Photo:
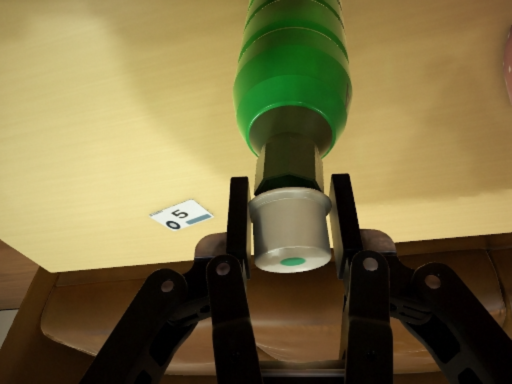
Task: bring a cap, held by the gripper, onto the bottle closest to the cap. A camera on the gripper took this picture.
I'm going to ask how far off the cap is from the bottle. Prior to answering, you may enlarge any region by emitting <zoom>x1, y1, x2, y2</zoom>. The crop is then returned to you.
<zoom>210, 150, 340, 280</zoom>
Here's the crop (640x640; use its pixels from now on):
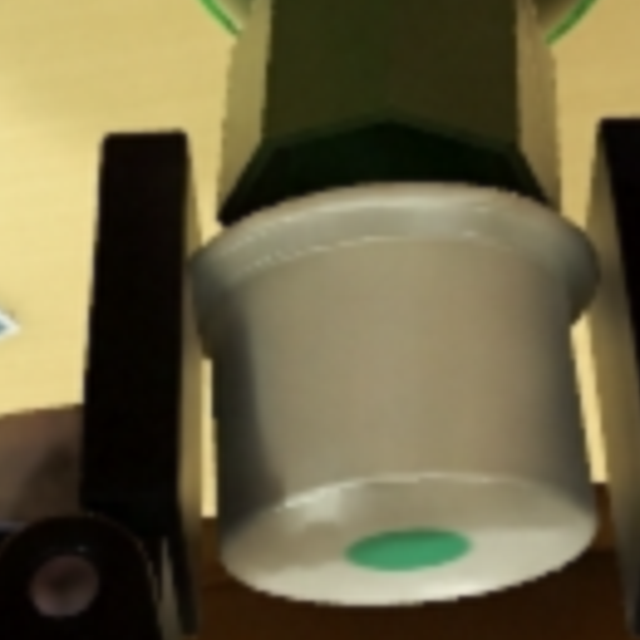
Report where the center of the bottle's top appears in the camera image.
(386, 224)
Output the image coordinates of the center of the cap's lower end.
(383, 283)
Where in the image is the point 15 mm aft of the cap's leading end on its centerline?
(399, 449)
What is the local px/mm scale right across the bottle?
11.8
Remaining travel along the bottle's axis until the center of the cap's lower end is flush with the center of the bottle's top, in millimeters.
5 mm
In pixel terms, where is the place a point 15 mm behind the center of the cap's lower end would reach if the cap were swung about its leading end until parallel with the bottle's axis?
(379, 435)
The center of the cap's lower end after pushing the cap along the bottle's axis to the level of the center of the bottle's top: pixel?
(384, 239)
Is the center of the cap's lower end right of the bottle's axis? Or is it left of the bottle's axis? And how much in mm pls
0 mm
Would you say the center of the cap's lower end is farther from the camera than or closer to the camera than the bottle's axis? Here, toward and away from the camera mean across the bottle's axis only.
Farther
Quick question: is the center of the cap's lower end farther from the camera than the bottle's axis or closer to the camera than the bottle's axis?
Farther
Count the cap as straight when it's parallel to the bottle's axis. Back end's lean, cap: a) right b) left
a
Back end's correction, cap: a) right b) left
b
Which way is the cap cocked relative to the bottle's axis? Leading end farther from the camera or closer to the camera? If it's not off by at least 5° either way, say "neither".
Closer
